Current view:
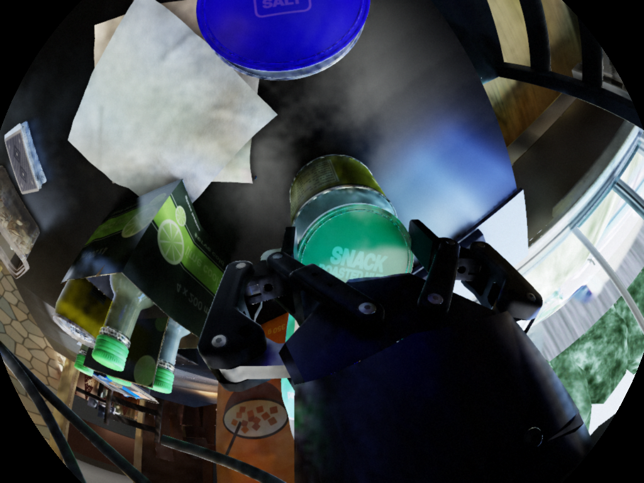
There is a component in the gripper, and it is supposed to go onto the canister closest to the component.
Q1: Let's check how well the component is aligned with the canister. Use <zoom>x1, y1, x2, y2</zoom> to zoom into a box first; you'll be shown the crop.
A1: <zoom>220, 130, 470, 380</zoom>
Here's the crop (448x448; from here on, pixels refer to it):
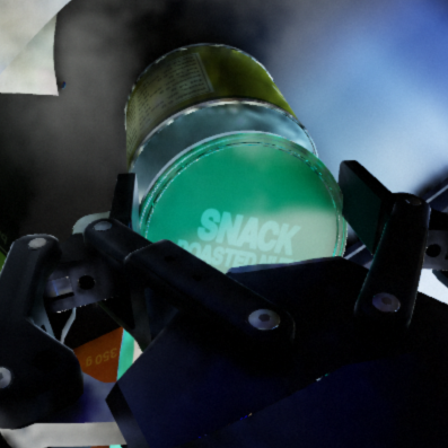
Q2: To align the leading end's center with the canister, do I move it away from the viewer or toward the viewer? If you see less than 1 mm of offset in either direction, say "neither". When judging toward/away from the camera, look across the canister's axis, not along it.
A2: toward
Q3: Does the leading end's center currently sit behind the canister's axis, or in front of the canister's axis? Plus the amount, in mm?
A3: 6.4 mm behind
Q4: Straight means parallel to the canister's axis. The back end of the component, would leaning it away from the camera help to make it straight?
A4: Yes
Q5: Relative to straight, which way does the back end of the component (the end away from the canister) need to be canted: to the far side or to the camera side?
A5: Far side
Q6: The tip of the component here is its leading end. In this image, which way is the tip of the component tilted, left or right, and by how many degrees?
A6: Left, 7 degrees
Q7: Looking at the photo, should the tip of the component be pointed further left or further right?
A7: It should be pointed further right.
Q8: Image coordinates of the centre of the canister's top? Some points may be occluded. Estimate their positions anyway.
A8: (226, 189)
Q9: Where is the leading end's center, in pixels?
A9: (243, 240)
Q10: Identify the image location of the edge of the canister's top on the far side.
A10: (244, 249)
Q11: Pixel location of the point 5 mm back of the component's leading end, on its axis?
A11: (246, 244)
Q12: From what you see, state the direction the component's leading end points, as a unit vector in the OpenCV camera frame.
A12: [-0.10, -0.28, 0.96]
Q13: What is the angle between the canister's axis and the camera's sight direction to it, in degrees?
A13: 42
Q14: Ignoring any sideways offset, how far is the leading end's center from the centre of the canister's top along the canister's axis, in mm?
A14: 24.9 mm
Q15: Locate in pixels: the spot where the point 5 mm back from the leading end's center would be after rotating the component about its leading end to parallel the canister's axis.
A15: (246, 249)
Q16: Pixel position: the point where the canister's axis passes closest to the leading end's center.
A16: (238, 230)
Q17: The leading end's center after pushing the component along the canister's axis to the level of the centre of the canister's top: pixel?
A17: (230, 198)
